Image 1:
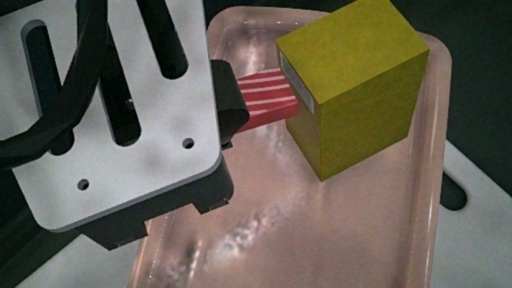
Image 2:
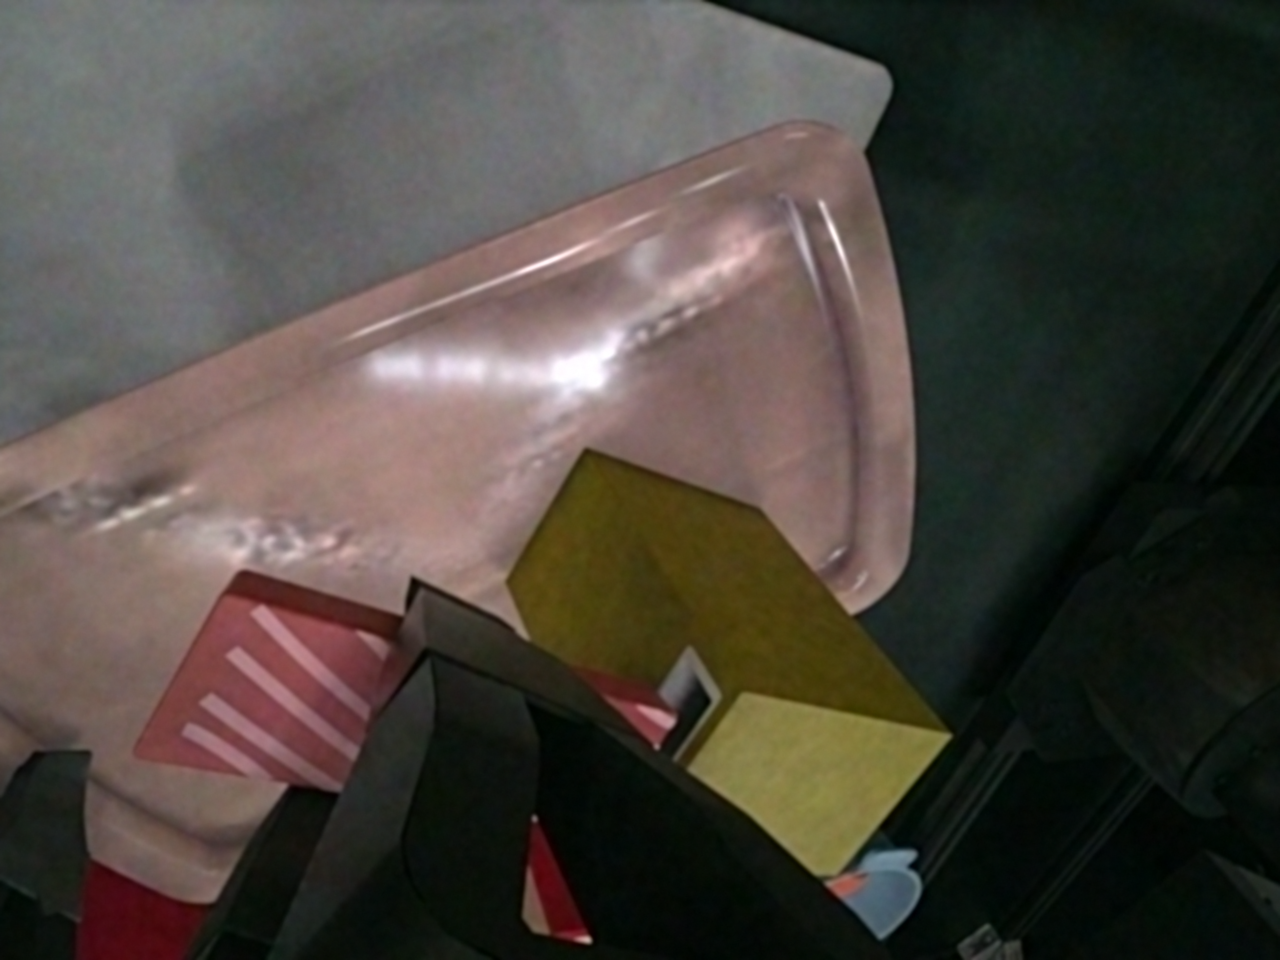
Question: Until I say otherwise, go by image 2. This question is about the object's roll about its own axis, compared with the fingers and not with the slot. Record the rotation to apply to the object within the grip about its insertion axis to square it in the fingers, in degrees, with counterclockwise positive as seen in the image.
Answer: -13°
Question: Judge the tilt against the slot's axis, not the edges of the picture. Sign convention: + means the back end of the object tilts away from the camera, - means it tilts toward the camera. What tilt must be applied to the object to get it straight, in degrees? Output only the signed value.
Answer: +8
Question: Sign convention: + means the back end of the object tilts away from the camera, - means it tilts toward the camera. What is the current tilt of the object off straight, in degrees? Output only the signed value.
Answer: -8
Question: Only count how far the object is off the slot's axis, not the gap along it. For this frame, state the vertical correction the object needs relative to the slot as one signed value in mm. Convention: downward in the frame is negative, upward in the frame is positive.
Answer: +5 mm
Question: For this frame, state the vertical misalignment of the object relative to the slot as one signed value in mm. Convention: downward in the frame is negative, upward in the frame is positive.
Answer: -5 mm
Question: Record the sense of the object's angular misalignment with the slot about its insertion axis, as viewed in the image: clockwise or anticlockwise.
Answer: anticlockwise
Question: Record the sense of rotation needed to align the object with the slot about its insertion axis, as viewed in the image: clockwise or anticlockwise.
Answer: clockwise
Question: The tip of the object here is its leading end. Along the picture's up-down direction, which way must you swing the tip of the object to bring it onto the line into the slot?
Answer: Upward
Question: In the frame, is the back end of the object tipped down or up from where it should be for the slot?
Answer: up
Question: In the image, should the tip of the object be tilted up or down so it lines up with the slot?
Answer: up
